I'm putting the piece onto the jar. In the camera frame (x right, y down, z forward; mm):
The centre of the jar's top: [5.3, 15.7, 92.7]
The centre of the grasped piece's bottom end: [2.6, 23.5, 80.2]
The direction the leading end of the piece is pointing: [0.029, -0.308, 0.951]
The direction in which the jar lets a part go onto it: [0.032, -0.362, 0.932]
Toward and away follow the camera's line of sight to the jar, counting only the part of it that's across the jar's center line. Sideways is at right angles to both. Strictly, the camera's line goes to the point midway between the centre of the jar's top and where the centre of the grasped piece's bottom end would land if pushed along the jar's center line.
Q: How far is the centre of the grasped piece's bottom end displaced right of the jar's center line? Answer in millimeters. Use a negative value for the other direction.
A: -2.3
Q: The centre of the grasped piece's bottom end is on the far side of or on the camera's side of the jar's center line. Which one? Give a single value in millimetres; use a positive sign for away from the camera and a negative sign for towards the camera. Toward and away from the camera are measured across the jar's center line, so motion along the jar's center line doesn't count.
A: 2.7
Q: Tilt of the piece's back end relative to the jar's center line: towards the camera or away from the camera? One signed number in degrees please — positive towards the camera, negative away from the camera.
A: 3
